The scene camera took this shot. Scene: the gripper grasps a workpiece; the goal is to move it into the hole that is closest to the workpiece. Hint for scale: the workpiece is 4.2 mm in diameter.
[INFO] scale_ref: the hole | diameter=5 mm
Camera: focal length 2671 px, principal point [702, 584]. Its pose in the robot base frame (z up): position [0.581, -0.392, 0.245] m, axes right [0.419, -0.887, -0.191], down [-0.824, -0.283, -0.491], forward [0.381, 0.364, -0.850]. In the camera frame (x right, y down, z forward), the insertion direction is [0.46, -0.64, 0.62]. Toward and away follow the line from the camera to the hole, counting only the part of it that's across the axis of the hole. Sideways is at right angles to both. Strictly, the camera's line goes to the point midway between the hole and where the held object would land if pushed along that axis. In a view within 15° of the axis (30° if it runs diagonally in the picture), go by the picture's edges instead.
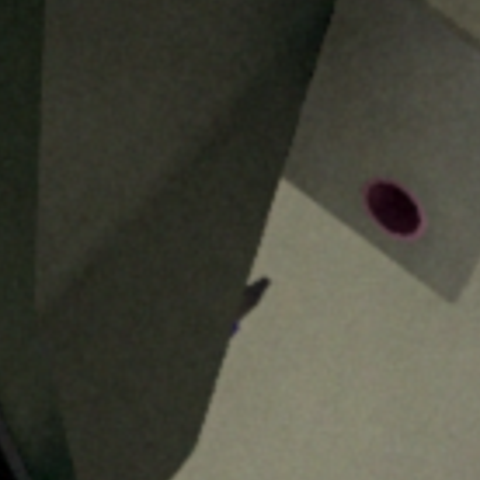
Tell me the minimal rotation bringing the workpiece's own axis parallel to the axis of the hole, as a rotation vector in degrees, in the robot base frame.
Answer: [1, 0, 2]
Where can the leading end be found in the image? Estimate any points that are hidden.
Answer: [267, 280]
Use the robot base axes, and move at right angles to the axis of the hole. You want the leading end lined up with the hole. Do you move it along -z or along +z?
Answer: +z
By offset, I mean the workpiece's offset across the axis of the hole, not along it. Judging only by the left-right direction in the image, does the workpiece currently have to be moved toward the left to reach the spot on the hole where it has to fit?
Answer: No
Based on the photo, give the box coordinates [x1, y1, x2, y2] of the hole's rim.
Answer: [366, 182, 420, 235]
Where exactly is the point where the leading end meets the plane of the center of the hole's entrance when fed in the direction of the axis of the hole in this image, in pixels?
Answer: [332, 213]
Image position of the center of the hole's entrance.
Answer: [393, 209]
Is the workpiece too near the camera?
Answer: No
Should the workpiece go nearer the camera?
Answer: Yes
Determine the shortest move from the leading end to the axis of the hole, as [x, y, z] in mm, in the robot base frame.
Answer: [0.6, -6.2, 2.1]
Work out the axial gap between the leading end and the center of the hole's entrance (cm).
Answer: 0.95 cm
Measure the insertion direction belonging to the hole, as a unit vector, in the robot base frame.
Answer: [0.95, 0.00, -0.30]
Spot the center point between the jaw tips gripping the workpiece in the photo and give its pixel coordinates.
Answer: [139, 422]
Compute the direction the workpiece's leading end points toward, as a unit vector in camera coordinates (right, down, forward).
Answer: [0.49, -0.63, 0.60]
